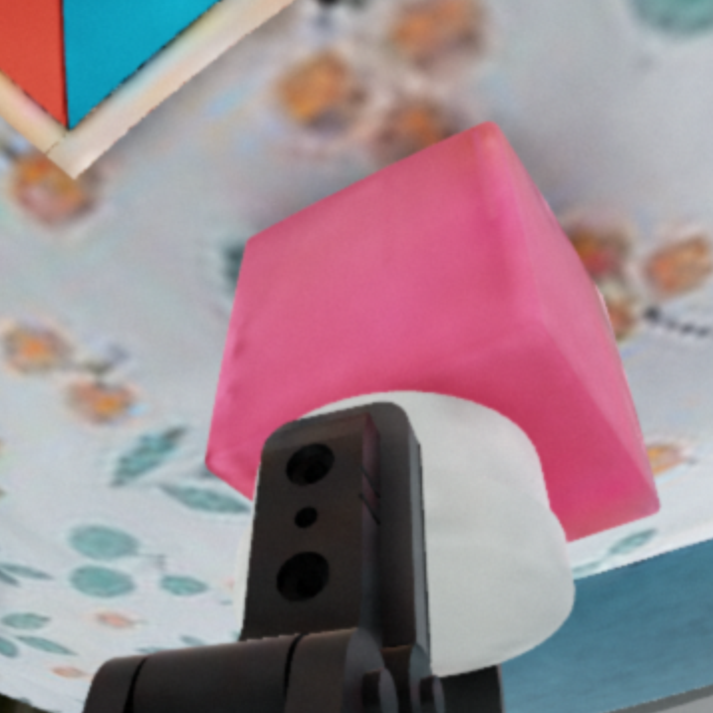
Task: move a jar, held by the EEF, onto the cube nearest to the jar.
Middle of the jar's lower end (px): (399, 479)
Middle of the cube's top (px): (451, 493)
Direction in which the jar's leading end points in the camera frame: [-0.07, -0.79, 0.61]
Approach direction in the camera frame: [-0.06, -0.81, 0.59]
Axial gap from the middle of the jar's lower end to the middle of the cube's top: 3 mm
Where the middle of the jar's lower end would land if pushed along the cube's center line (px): (398, 464)
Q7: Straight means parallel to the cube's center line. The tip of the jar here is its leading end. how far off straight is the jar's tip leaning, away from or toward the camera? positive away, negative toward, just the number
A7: +2°
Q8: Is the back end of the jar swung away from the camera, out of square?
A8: No
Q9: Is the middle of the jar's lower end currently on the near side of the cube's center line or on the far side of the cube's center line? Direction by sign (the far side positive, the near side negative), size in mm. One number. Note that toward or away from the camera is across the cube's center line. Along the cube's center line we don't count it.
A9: -11
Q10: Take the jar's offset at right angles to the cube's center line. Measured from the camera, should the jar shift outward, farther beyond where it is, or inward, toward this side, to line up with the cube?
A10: Outward
